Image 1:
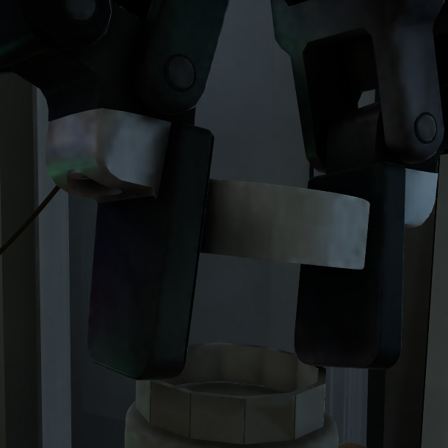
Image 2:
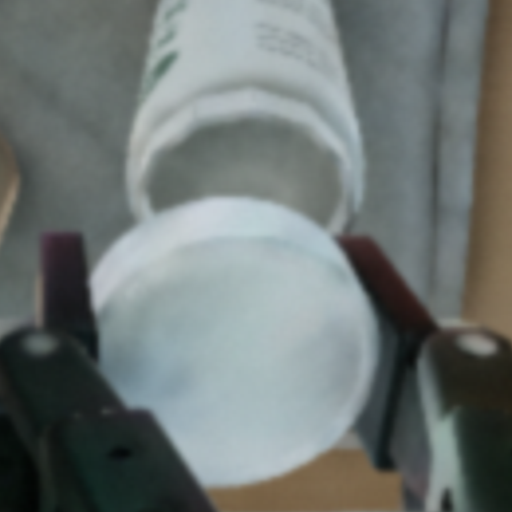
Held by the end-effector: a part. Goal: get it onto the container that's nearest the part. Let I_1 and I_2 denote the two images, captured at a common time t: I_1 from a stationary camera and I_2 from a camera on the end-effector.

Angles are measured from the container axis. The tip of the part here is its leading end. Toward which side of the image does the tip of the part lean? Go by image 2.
Left
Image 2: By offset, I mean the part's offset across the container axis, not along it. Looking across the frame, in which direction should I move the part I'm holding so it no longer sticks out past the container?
To the right.
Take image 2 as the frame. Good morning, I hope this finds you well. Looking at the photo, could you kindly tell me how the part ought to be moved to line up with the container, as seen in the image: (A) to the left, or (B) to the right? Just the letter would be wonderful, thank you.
B
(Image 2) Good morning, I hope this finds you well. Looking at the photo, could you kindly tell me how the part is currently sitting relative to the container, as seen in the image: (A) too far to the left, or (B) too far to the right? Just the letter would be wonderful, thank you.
A
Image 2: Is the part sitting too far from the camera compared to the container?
Yes
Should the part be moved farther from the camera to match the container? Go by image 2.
No
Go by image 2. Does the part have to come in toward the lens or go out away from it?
in
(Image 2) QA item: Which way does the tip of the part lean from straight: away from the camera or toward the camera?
The tip leans 3° away from the camera.
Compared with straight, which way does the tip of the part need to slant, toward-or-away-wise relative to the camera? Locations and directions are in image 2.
Toward the camera
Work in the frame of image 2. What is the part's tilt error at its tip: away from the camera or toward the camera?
The tip is off by 3° away from the camera.
